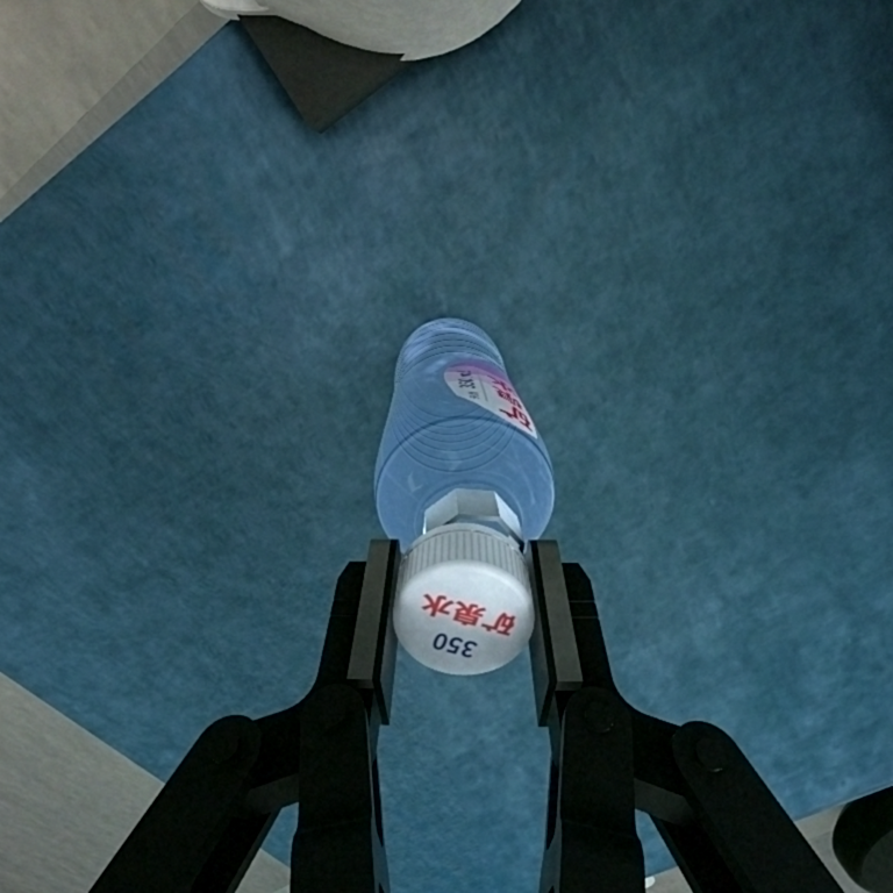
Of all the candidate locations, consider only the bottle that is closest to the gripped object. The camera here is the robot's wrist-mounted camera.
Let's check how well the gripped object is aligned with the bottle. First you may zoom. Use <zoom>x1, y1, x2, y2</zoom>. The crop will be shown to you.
<zoom>340, 460, 550, 670</zoom>
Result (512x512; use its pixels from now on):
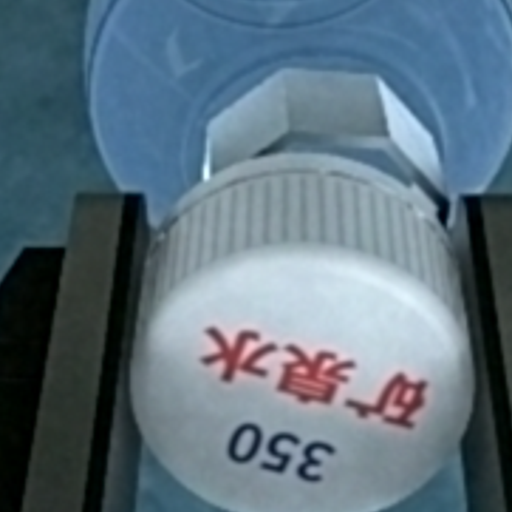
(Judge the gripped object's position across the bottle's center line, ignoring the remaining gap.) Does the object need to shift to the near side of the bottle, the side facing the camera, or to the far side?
near
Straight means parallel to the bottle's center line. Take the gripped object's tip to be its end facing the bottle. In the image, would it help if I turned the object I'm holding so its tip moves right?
No
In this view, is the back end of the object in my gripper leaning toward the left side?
Yes
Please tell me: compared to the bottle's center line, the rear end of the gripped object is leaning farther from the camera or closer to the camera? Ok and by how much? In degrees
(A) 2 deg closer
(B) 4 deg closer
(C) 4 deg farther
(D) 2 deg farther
A
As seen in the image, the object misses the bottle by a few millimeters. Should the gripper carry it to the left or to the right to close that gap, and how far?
To the right, 3.1 mm
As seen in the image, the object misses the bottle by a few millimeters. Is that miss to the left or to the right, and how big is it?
To the left, 3.1 mm
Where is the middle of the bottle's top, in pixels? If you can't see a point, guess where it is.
[324, 237]
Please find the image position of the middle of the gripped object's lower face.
[300, 287]
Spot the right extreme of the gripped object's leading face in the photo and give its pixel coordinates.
[458, 276]
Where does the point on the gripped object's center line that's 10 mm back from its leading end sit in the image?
[301, 350]
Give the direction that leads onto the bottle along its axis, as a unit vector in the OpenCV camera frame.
[-0.03, -0.41, 0.91]
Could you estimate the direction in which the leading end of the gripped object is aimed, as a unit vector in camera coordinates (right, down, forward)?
[0.02, -0.39, 0.92]
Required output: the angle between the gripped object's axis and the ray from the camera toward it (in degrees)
37
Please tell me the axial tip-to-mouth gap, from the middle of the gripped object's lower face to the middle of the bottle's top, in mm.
3.8
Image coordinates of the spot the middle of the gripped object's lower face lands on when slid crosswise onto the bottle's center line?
[327, 260]
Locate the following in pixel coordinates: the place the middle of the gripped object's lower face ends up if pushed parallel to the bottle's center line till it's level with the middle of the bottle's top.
[298, 265]
